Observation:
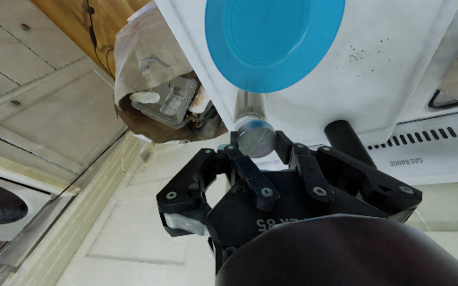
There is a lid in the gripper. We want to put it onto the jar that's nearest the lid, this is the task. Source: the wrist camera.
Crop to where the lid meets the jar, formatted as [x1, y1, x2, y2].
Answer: [210, 90, 310, 190]
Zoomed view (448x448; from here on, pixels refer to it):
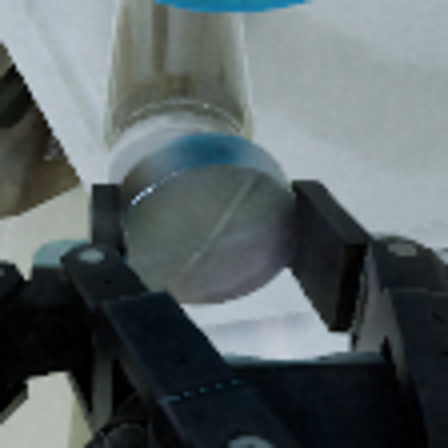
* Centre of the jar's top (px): (177, 183)
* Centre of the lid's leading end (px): (200, 207)
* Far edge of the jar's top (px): (179, 231)
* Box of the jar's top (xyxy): [106, 127, 252, 231]
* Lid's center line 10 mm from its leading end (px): (206, 232)
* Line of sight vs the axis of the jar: 45°
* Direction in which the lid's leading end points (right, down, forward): [-0.02, -0.64, 0.77]
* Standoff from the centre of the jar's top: 8.2 mm
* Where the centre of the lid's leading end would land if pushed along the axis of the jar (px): (199, 184)

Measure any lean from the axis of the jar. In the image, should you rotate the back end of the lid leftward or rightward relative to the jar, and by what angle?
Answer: Leftward, 7°

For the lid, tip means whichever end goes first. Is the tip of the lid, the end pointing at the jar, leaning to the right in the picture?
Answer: No

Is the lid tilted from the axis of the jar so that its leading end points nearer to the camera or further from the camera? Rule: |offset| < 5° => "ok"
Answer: Further

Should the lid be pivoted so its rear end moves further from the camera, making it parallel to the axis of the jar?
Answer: Yes
